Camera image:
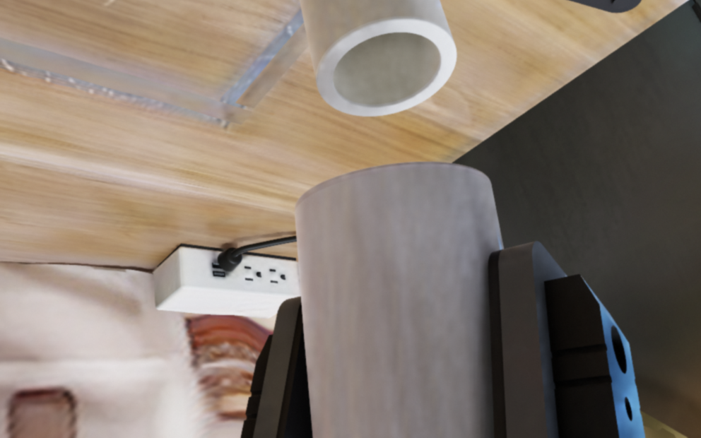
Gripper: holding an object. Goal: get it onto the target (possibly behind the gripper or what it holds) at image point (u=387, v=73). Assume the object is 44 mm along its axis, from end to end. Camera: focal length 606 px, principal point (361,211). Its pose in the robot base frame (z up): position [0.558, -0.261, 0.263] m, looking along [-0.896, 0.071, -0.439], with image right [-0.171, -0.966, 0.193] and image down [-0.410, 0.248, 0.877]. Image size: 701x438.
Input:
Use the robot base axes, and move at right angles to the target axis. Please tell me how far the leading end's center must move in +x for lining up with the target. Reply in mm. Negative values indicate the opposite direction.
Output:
+2

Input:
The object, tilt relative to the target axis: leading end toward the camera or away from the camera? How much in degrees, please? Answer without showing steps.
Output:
toward, 8.0°

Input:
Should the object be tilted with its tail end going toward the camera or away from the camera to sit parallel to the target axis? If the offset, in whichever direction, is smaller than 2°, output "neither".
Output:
toward

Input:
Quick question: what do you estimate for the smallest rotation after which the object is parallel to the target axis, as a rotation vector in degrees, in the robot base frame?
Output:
[6, 8, 0]

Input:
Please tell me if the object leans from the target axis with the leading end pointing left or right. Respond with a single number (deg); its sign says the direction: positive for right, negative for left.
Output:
+6.2

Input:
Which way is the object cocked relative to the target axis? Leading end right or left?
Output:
right

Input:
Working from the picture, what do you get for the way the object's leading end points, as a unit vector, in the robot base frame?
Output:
[0.14, -0.11, -0.98]

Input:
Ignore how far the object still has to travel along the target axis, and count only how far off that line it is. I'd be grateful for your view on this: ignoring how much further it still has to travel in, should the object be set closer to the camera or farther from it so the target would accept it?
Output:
closer

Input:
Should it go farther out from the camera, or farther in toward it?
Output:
Farther in toward the camera, 2 mm.

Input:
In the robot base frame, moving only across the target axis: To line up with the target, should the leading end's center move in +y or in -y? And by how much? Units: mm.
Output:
-y, 5 mm

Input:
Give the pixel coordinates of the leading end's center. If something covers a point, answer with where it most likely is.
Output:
(392,198)

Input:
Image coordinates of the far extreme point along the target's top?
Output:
(396,113)

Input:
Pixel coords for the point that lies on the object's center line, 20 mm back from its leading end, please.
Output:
(407,314)

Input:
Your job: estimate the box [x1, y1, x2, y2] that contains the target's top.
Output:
[317, 21, 457, 117]

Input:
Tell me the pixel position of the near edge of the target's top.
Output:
(376,24)

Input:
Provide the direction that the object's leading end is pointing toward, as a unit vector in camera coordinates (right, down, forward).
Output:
[-0.11, -0.95, 0.30]

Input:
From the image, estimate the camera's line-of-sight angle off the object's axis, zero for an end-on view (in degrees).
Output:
71.7°

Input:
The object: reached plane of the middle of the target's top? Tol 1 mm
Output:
no

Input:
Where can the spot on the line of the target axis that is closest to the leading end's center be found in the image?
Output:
(418,187)

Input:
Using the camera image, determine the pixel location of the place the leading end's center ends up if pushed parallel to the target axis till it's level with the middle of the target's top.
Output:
(364,86)
